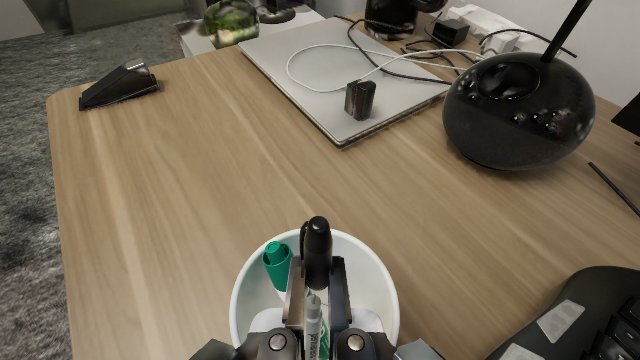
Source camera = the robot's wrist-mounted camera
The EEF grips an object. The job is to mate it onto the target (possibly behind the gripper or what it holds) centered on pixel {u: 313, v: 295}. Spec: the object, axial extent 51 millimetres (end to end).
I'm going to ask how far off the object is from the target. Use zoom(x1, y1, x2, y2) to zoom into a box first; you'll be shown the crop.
zoom(260, 210, 360, 310)
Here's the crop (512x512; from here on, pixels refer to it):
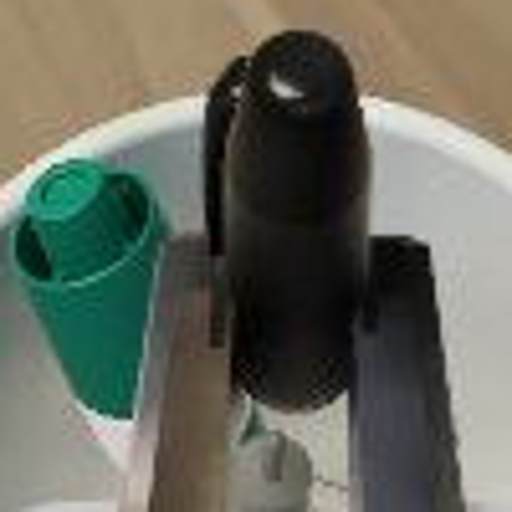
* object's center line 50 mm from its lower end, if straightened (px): [308, 71]
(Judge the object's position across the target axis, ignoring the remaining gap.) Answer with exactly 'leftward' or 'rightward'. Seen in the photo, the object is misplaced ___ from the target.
rightward
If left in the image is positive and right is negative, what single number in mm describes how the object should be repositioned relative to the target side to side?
+2 mm
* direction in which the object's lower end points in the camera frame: [-0.01, 0.63, 0.77]
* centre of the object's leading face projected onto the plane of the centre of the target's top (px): [290, 435]
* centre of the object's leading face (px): [295, 347]
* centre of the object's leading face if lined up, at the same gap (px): [275, 349]
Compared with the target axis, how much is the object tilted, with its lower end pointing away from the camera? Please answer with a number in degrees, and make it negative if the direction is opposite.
0
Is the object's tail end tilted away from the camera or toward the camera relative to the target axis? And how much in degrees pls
0 deg
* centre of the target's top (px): [274, 438]
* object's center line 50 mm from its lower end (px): [298, 66]
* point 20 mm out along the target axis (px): [275, 371]
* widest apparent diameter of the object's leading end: 133 px
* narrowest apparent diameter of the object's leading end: 130 px
